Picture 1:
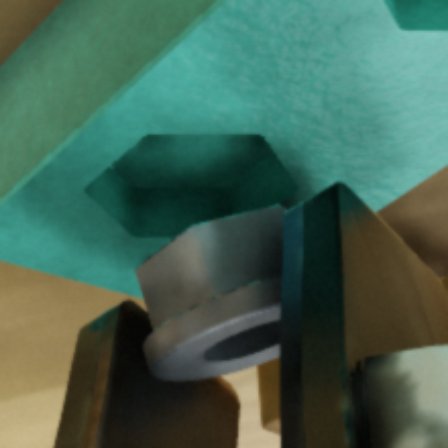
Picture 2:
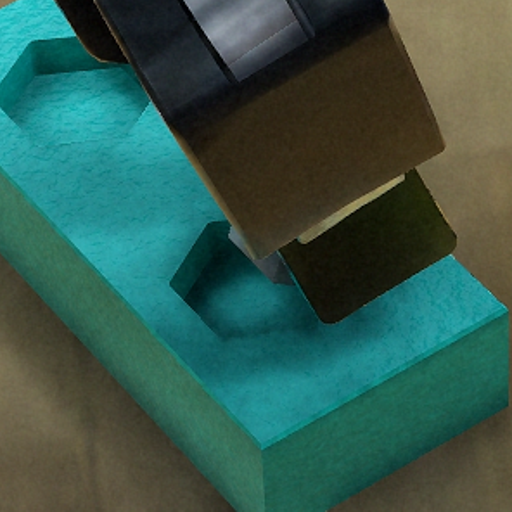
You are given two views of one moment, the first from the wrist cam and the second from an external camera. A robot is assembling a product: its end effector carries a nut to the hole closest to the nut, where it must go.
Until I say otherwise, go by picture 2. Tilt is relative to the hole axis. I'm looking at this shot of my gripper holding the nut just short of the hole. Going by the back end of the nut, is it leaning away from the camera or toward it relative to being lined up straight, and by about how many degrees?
Away from the camera, 9°
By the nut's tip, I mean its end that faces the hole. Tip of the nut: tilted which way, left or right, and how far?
13° to the left
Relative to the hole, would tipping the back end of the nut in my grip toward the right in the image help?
No
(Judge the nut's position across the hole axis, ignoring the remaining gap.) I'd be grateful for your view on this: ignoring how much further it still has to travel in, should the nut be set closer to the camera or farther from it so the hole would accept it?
closer
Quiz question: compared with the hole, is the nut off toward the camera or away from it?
Away from it
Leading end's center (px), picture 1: (221, 245)
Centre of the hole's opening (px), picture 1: (193, 189)
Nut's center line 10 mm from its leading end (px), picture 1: (249, 327)
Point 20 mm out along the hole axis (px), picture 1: (210, 353)
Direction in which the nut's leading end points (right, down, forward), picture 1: [-0.30, -0.83, 0.48]
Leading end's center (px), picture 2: (304, 246)
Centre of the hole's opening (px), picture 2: (260, 275)
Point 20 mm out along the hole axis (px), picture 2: (254, 173)
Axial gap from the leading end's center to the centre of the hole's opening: 4 mm
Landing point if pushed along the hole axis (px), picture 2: (305, 268)
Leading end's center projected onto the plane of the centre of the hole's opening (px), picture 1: (217, 212)
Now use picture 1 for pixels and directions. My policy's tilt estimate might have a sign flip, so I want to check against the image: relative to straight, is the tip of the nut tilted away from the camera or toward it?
The tip is tilted toward the camera.
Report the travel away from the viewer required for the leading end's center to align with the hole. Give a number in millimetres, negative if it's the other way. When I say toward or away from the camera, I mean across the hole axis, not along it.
-6
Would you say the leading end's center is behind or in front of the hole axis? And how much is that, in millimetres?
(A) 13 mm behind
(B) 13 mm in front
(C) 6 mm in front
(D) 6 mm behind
D
